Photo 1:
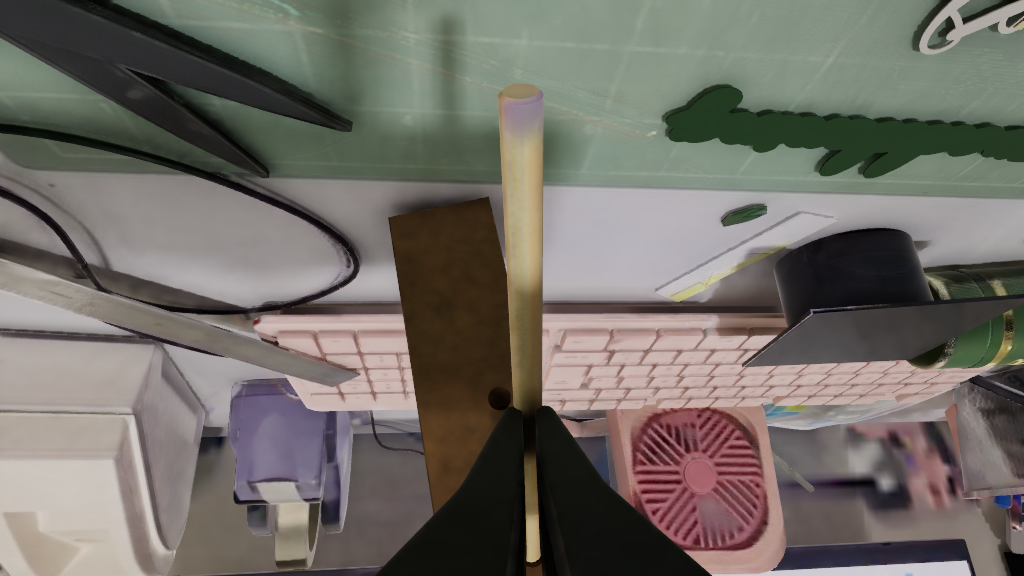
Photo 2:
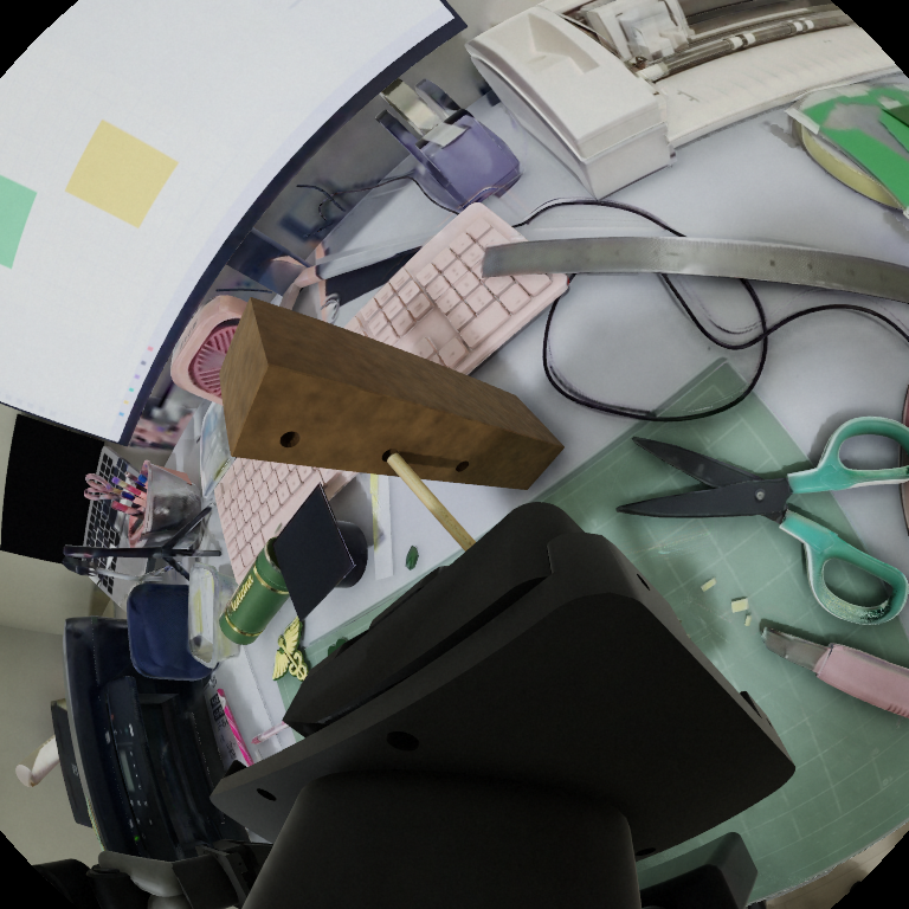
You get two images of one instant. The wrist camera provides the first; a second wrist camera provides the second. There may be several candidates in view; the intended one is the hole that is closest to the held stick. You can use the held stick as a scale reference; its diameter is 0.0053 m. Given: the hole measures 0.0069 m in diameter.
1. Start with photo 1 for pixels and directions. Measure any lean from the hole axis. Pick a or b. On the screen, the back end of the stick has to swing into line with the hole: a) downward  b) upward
a
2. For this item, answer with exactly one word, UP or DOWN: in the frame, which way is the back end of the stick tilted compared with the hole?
UP
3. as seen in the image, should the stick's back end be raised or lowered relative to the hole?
it should be lowered.
